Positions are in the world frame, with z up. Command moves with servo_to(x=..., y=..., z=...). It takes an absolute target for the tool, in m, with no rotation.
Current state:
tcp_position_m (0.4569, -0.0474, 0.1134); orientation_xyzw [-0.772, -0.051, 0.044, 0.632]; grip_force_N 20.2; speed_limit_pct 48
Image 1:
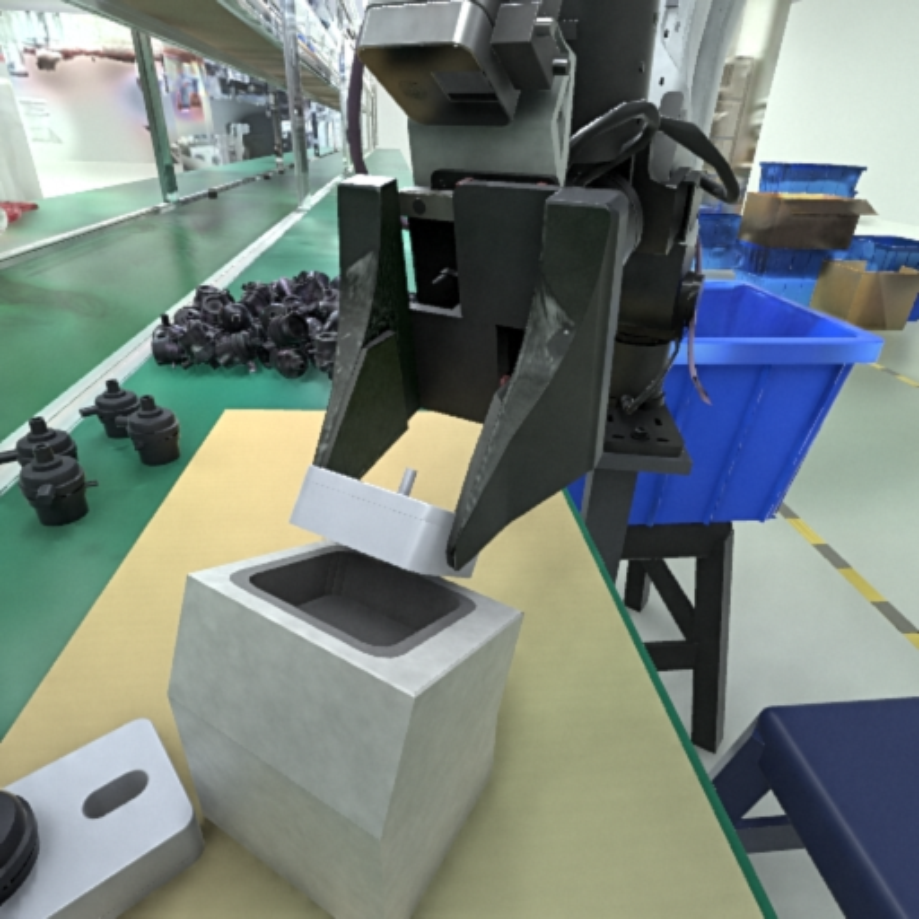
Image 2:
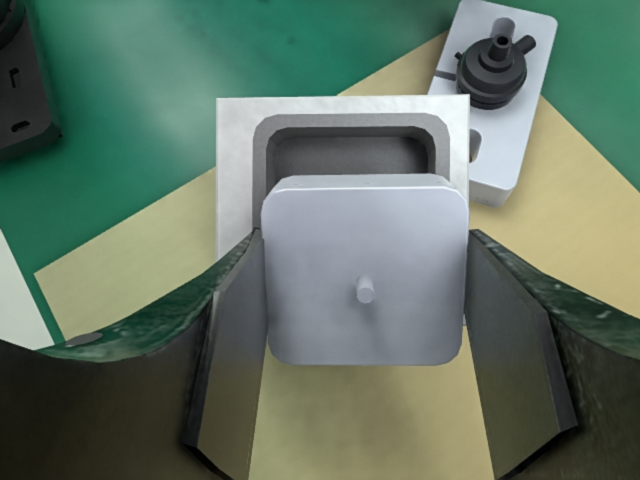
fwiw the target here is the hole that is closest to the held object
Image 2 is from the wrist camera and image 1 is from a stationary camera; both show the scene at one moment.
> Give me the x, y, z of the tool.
(0.4569, -0.0474, 0.1134)
